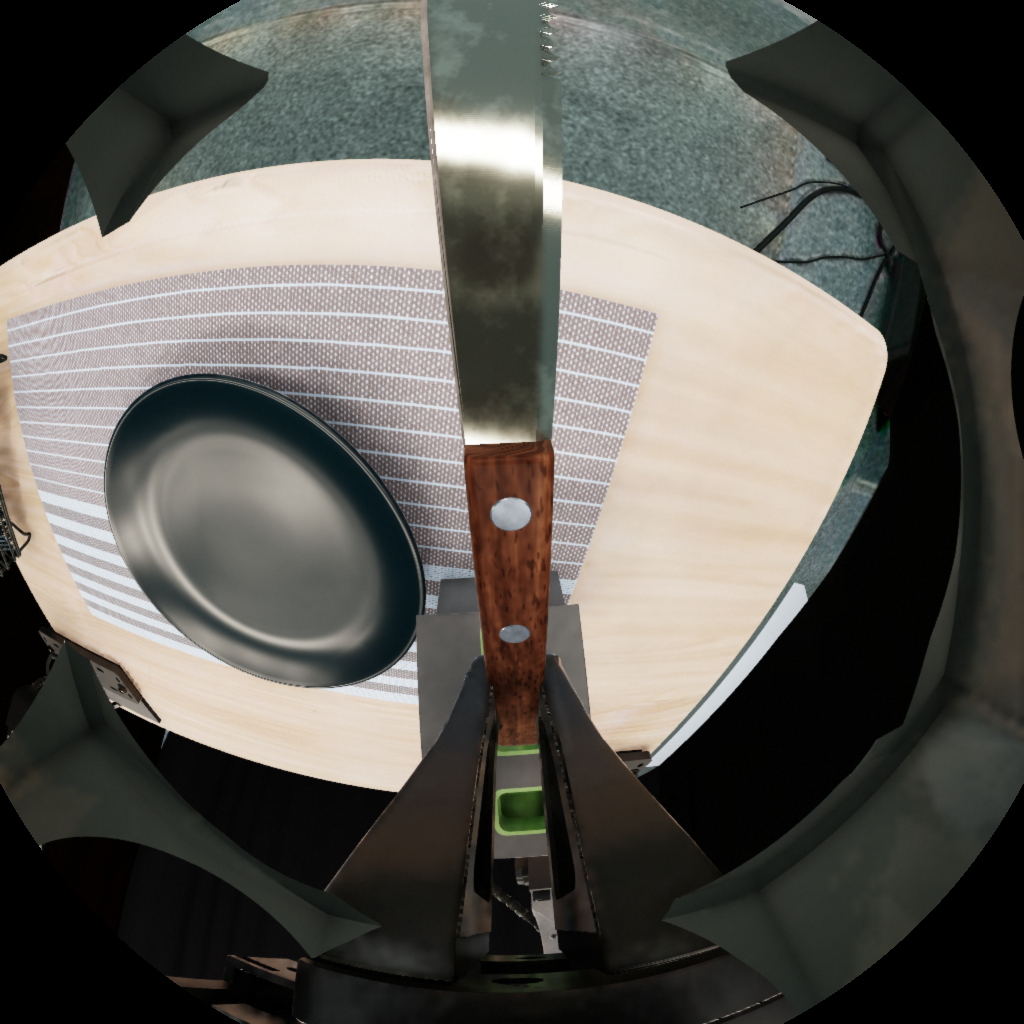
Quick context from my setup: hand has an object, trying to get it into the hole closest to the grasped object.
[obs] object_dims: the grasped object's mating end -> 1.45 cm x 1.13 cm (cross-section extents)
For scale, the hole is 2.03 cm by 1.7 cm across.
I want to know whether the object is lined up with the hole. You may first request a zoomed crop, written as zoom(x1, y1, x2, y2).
zoom(420, 640, 640, 860)
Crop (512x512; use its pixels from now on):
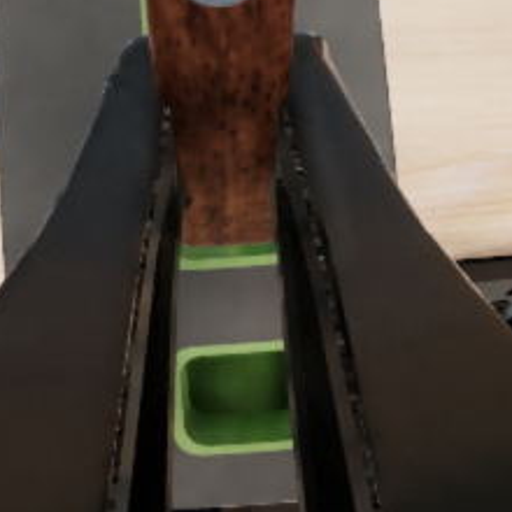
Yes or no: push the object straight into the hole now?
No. Swing the object's tail end 27.9° down in the image, pivoting on its leading end. Then push it straight in.
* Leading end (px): (226, 215)
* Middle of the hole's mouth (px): (229, 208)
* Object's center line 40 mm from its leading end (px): (222, 75)
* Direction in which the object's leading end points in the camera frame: [0.02, 0.80, 0.60]
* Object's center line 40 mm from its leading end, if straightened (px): (223, 262)
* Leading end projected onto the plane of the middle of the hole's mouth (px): (227, 197)
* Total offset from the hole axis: 2 mm
